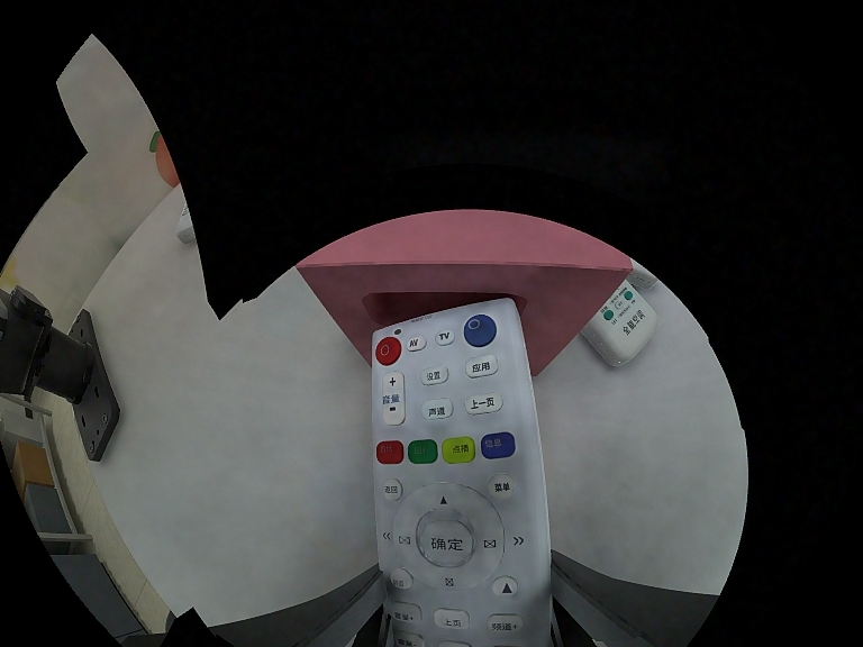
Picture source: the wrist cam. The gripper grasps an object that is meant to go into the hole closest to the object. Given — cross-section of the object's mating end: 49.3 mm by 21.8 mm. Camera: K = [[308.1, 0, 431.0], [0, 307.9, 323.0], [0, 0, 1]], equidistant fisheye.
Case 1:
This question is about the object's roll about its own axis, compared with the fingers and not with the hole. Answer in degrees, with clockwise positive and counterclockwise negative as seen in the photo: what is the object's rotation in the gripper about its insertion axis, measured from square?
-18°

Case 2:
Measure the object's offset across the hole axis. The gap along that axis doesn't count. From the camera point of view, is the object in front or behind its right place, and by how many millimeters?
Behind, 3.0 mm

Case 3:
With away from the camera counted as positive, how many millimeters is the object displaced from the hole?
3.0 mm

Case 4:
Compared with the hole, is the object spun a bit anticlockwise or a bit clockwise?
anticlockwise

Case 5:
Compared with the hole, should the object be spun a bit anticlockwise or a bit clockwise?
clockwise

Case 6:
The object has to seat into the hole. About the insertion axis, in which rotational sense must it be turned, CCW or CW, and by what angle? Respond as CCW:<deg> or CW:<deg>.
CW:21

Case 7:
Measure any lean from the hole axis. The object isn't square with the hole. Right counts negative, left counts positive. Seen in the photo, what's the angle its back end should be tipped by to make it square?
6°
